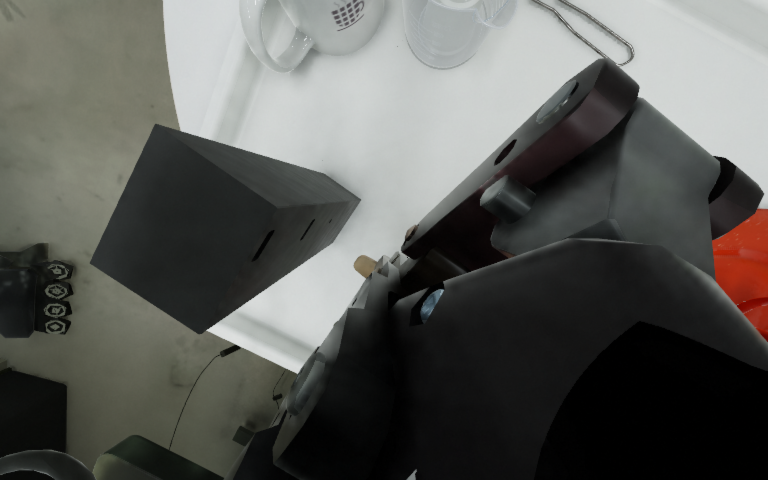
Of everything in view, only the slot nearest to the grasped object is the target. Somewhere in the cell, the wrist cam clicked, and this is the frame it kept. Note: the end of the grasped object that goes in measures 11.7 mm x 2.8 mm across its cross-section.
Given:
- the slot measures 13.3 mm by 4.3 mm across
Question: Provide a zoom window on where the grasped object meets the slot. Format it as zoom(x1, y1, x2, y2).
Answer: zoom(270, 190, 380, 300)
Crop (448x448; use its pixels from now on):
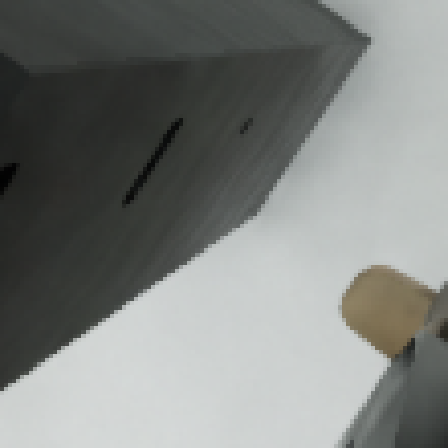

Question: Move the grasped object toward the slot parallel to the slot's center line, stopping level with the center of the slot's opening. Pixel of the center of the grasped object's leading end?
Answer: (157, 150)

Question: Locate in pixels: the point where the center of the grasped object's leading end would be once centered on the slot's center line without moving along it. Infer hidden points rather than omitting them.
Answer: (343, 293)

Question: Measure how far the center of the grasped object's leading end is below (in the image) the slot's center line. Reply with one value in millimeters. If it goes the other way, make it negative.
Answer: -1.5

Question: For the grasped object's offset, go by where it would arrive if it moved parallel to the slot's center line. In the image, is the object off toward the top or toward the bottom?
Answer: Top

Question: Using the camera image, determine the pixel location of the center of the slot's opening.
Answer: (152, 162)

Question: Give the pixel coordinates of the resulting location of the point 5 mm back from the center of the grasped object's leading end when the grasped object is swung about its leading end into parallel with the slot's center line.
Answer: (384, 306)

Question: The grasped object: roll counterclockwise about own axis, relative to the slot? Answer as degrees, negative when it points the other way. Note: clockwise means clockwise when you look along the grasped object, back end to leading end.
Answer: +13

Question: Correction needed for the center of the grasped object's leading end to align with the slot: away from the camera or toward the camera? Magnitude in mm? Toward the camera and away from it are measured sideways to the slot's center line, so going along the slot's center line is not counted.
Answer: Unclear from this view: somewhere between 7.0 mm toward and 3.0 mm away. A closer look or another angle would help.

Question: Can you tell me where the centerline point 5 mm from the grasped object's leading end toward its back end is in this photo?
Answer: (383, 307)

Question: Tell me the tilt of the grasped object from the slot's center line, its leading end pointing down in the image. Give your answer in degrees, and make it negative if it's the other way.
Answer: -1

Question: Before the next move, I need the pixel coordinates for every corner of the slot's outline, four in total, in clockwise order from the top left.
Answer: (174, 119), (186, 116), (131, 202), (118, 208)

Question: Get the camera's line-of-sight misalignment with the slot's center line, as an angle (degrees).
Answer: 78°

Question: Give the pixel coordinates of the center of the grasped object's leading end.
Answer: (350, 283)

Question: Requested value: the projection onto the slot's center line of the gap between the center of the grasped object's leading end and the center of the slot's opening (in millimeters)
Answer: 28.5 mm
